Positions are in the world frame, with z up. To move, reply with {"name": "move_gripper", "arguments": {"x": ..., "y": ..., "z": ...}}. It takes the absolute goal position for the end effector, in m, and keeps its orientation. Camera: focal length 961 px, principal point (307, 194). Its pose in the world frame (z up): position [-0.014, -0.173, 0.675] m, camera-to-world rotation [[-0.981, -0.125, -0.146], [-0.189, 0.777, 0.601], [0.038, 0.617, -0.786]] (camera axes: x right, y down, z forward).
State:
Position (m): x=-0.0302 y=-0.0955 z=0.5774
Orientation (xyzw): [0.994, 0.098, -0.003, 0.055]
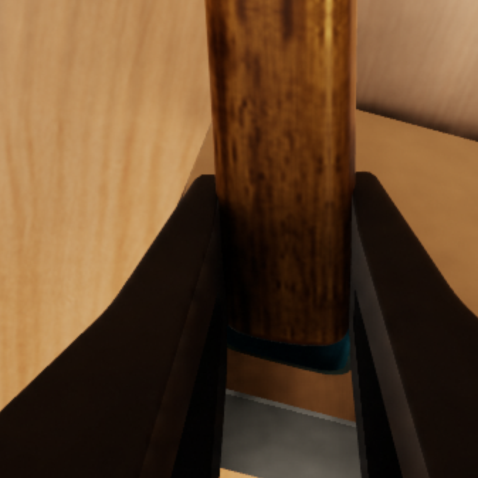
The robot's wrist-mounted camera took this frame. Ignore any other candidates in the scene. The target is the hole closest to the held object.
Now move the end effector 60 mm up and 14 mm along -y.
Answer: {"name": "move_gripper", "arguments": {"x": -0.0302, "y": -0.1095, "z": 0.6374}}
